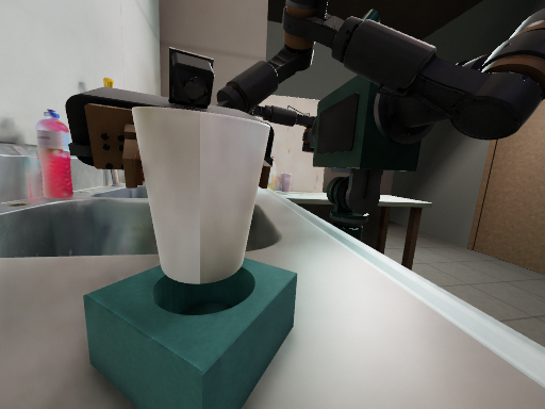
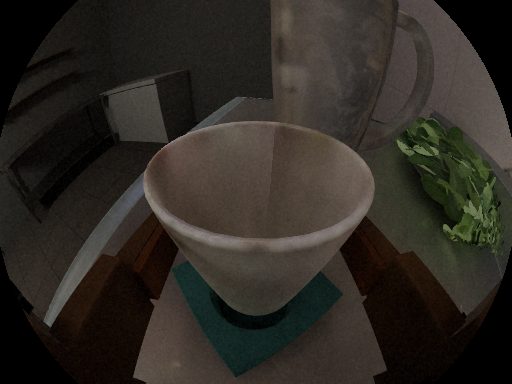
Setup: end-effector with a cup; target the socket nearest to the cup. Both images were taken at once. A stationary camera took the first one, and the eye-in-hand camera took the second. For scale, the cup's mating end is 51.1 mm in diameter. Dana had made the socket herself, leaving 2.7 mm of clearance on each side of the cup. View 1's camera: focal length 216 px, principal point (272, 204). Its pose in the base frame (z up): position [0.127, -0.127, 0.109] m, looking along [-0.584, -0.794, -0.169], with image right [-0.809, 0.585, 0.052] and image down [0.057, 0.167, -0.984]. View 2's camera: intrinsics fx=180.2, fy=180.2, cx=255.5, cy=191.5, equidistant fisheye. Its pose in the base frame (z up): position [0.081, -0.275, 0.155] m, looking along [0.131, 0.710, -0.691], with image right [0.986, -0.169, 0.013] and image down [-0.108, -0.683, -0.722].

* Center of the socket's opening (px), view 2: (253, 286)
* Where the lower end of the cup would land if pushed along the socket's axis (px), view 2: (255, 286)
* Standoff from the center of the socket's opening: 14 mm
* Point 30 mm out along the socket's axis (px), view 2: (253, 269)
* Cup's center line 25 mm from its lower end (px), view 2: (256, 256)
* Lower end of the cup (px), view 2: (256, 279)

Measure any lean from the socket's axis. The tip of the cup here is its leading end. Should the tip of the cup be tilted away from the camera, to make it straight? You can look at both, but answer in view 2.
Yes

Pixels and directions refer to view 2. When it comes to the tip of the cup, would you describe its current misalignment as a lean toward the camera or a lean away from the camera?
Toward

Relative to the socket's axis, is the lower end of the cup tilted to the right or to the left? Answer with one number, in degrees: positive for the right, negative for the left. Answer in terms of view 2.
0

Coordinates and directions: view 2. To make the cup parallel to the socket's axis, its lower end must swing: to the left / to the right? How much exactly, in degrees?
0 deg
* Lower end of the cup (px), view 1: (204, 260)
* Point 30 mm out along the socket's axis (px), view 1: (207, 233)
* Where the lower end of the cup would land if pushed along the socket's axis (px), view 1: (204, 283)
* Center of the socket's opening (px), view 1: (207, 282)

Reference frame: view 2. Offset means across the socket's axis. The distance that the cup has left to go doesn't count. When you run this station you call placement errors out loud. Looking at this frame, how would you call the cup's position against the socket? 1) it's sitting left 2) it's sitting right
2

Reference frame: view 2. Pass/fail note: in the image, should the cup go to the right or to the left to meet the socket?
To the left
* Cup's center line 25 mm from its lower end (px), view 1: (205, 219)
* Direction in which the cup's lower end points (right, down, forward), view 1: [-0.10, 0.96, 0.26]
